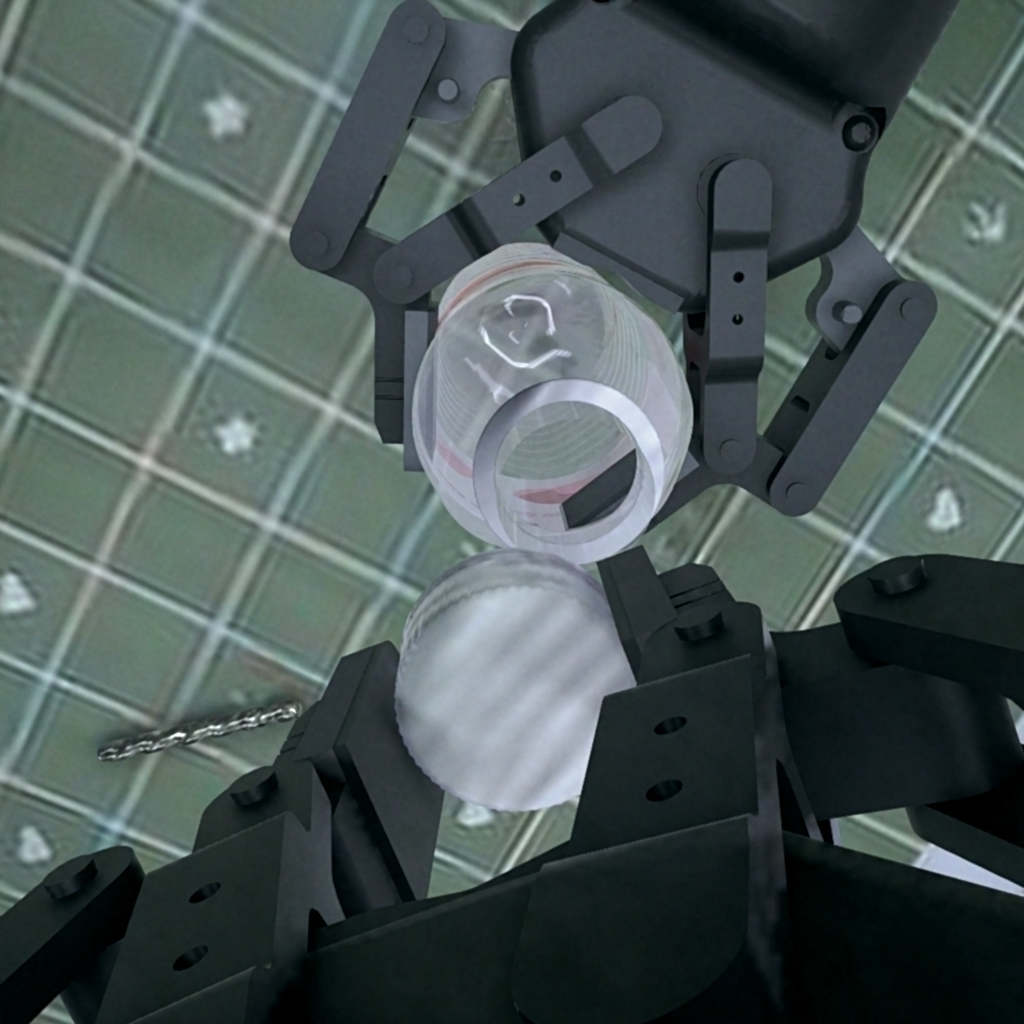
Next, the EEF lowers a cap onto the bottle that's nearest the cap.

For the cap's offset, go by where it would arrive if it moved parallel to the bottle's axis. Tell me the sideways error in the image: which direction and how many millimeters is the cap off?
Left, 13.0 mm
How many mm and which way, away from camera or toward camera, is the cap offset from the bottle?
12.2 mm away from the camera.
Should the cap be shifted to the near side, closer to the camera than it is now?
Yes
